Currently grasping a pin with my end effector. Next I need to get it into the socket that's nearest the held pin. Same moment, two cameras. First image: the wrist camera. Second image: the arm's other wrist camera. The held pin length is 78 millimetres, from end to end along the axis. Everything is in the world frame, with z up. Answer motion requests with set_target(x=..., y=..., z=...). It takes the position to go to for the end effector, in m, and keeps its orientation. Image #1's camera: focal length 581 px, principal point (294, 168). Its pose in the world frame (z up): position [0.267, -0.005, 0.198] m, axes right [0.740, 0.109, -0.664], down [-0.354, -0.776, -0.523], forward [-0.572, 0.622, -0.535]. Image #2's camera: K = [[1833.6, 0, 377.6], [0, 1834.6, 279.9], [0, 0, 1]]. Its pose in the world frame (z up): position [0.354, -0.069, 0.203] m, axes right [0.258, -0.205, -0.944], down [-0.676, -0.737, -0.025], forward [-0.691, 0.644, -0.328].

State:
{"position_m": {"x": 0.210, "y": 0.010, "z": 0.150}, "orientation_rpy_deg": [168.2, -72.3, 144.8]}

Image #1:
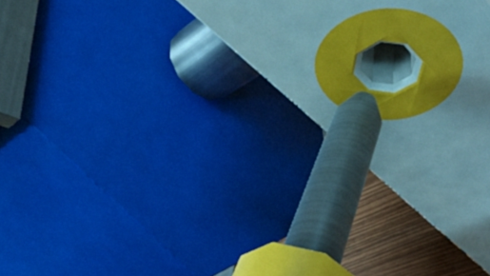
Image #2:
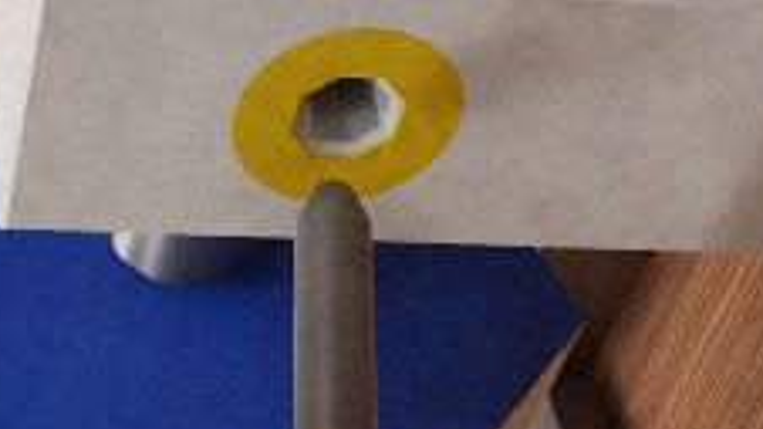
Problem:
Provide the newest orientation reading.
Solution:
[168.2, -72.3, 144.8]
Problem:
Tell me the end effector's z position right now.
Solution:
0.150
